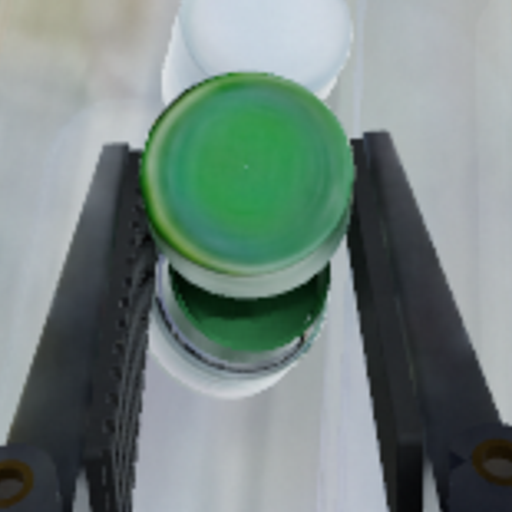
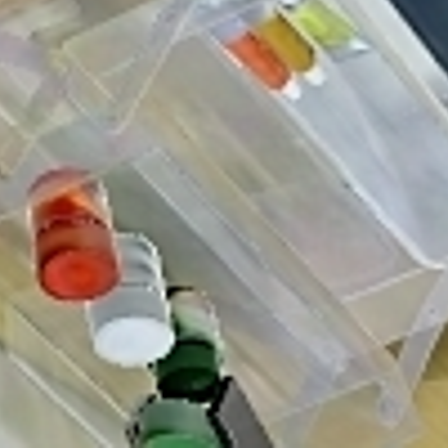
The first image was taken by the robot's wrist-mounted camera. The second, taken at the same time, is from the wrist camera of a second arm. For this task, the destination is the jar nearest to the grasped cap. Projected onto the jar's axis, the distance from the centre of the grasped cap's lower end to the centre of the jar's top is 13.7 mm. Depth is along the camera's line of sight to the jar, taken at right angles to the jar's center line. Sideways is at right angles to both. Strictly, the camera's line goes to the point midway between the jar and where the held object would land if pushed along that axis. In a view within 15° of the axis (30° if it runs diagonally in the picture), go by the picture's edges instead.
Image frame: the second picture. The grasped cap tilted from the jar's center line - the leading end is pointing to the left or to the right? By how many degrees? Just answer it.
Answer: 11° right
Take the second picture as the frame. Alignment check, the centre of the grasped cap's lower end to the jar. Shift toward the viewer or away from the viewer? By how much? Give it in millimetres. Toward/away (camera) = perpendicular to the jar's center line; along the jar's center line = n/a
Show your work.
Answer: The second picture: leading end at (182, 418), jar at (190, 386)
The first picture: leading end at (248, 193), jar at (250, 265)
Let g be the gap along the axis, d the offset away from the second picture's camera, and s the offset to the right in the second picture
s ≈ -6.1 mm
In the second picture it looks 9.7 mm out along the axis: 0.89 g + 0.46 d = 9.7
In the first picture it looks 9.1 mm out along the axis: 0.32 g - 0.95 d + 0.07 s = 9.1
Solving: g = 13.7 mm, d = -5.4 mm
=> 5.4 mm away
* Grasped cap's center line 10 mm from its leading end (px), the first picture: (246, 170)
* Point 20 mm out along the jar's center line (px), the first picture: (273, 229)
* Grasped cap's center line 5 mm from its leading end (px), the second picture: (183, 433)
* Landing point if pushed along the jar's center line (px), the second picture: (174, 380)
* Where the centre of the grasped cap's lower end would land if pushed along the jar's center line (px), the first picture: (234, 219)
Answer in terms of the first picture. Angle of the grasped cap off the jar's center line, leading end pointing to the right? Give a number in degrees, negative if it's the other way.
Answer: 11
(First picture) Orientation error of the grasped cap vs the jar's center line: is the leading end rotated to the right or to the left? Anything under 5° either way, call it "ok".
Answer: Right
